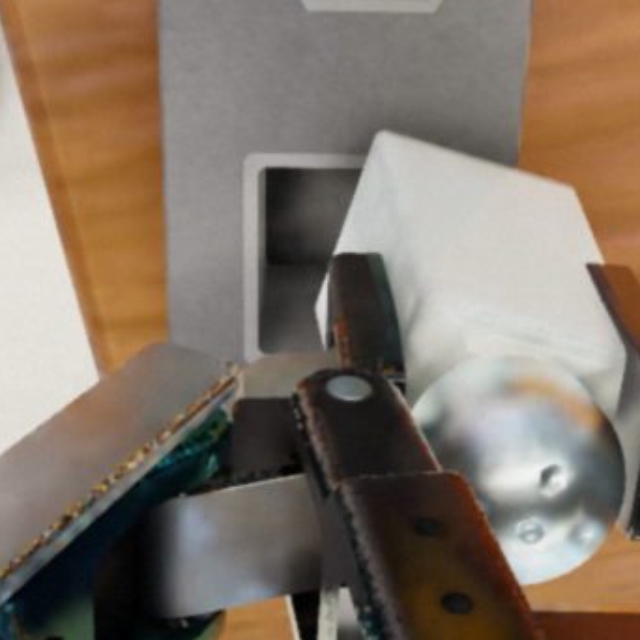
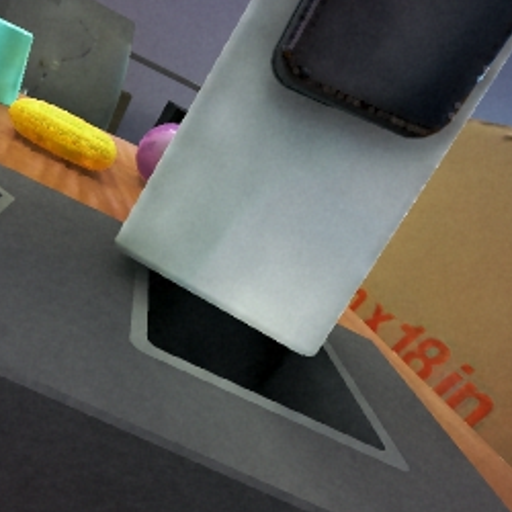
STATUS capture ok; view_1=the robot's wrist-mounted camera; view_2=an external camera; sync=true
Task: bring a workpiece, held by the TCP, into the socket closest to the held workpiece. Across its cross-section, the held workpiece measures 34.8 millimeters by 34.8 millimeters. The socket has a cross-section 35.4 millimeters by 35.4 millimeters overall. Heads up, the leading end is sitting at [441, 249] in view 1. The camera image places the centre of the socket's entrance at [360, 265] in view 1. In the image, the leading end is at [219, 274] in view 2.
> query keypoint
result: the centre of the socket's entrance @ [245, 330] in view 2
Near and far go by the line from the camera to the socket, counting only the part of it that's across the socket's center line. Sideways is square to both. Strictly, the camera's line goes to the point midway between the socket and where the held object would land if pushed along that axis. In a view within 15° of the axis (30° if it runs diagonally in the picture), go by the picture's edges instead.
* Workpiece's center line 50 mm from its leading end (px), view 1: [487, 397]
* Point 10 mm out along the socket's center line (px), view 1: [362, 290]
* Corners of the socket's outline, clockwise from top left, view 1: [257, 166], [470, 170], [455, 357], [257, 353]
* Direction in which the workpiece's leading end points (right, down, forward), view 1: [-0.01, -0.39, 0.92]
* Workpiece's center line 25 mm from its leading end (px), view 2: [294, 149]
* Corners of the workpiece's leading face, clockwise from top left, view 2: [108, 247], [159, 216], [302, 294], [312, 363]
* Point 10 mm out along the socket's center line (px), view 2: [280, 280]
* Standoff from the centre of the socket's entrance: 0.2 cm
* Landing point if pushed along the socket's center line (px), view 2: [212, 284]
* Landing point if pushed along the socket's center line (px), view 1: [440, 243]

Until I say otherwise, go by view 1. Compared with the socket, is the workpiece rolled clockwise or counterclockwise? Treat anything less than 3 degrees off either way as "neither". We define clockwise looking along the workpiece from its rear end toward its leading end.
Clockwise

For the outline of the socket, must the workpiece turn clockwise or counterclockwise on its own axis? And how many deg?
Counterclockwise, 16 degrees

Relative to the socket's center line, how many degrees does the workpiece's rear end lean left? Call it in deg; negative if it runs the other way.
-1

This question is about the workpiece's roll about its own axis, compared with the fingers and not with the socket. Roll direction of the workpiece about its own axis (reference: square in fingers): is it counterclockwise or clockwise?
Clockwise

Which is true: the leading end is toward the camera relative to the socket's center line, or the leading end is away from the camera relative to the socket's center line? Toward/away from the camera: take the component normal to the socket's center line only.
Toward

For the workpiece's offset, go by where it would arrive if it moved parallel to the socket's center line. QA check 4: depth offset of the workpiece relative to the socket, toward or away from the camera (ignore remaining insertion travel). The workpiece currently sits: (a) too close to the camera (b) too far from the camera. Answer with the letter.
a
